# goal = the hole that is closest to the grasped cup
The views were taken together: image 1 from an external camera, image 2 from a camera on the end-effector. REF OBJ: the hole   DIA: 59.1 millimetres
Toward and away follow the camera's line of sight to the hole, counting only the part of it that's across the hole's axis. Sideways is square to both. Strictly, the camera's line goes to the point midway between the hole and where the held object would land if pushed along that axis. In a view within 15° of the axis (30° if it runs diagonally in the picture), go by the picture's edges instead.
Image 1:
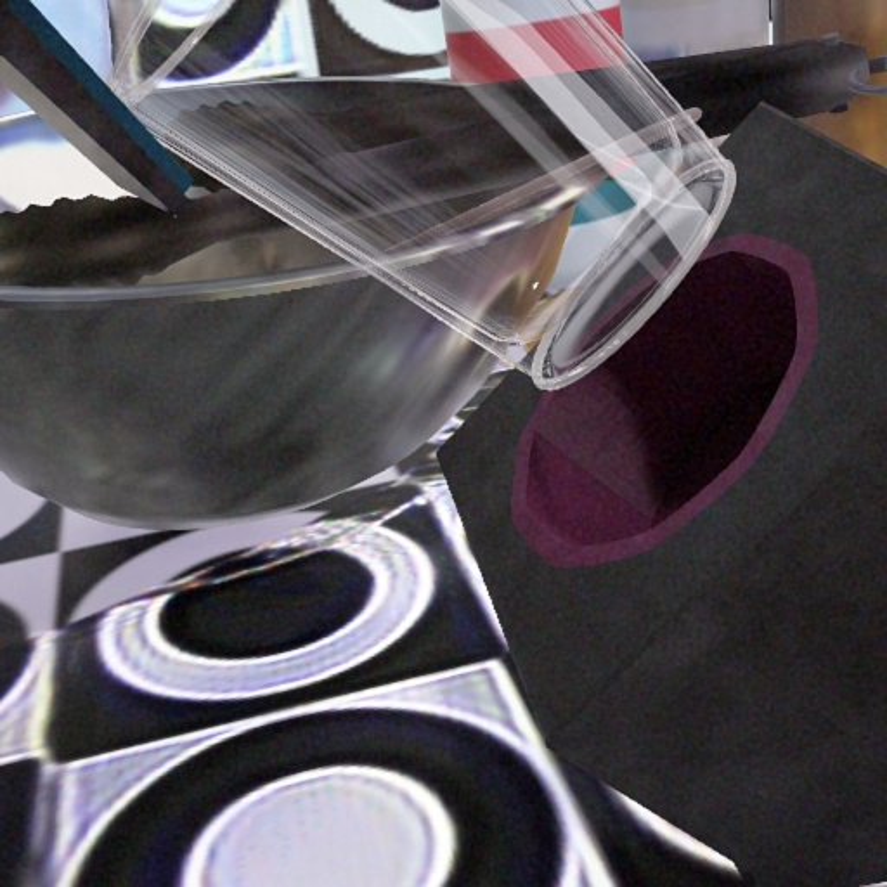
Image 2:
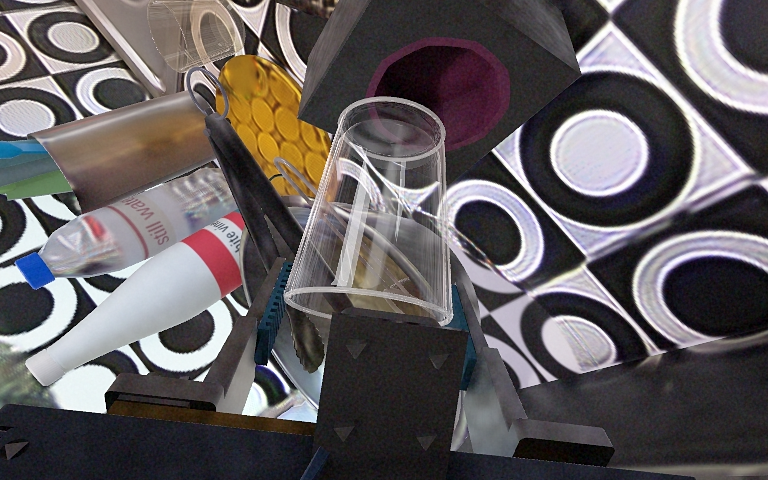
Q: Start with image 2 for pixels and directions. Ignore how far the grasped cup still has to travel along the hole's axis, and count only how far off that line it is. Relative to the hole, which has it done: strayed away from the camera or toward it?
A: away
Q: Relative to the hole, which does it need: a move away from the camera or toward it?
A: toward
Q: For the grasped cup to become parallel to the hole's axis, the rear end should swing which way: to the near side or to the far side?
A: Near side
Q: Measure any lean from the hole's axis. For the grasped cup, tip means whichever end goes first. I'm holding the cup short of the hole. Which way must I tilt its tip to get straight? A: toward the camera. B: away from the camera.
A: B
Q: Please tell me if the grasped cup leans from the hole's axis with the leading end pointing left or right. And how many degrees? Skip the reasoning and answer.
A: 6° right
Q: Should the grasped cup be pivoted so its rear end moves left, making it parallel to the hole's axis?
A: No
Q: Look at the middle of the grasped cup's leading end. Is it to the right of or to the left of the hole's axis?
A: Left
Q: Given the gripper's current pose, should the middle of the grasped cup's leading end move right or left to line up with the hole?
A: Right
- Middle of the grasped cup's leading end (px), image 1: [632, 277]
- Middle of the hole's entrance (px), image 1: [650, 394]
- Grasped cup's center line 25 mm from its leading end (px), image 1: [527, 188]
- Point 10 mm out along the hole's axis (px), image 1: [611, 361]
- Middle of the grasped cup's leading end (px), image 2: [391, 130]
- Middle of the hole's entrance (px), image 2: [437, 102]
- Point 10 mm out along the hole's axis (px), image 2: [438, 117]
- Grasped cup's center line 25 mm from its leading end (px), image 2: [385, 176]
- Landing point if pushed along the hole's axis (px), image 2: [391, 121]
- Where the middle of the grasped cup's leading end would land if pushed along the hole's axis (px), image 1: [656, 298]
